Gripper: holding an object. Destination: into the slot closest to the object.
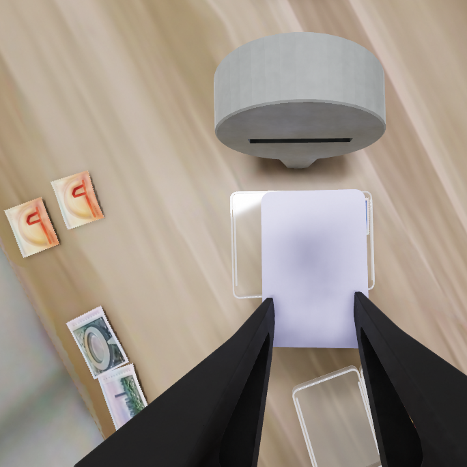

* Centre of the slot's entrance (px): (300, 140)
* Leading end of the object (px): (312, 190)
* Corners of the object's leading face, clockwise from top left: (264, 191), (361, 189), (360, 189), (265, 192)
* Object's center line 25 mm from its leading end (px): (313, 241)
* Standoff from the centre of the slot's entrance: 28 mm
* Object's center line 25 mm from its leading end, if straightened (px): (313, 240)
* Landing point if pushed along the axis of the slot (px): (310, 135)

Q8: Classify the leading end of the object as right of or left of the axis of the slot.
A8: Right

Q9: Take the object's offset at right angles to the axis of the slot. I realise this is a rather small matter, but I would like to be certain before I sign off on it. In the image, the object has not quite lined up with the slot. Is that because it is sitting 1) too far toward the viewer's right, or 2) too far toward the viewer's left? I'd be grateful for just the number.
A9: 1

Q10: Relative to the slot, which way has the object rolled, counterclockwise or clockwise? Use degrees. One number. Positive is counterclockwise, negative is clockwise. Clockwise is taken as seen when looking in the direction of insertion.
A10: 6

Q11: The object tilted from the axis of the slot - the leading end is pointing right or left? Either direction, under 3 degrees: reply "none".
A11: none

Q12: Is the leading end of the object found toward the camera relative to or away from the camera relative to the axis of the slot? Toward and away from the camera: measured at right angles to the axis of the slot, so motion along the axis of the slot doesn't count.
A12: Toward

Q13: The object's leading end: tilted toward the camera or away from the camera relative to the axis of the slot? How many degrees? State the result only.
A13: Away, 2 degrees

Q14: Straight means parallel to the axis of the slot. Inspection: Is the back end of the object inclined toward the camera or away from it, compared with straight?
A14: The back end is inclined 2° toward the camera.
